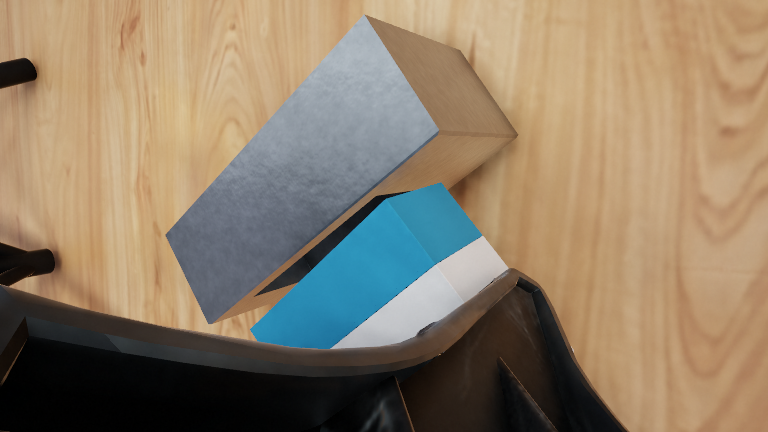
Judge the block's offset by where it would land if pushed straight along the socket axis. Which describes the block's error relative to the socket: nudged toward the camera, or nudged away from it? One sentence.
It's nudged toward the camera.
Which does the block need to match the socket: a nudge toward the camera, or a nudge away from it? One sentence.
It needs a nudge away from the camera.
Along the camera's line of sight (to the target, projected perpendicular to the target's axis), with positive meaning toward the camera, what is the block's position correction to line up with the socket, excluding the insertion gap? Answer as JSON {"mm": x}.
{"mm": -30}
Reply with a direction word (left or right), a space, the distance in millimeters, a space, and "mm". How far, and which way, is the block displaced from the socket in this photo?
left 1 mm
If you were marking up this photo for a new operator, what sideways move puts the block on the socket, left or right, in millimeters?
Right, 1 mm
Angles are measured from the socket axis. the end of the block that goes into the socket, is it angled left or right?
left
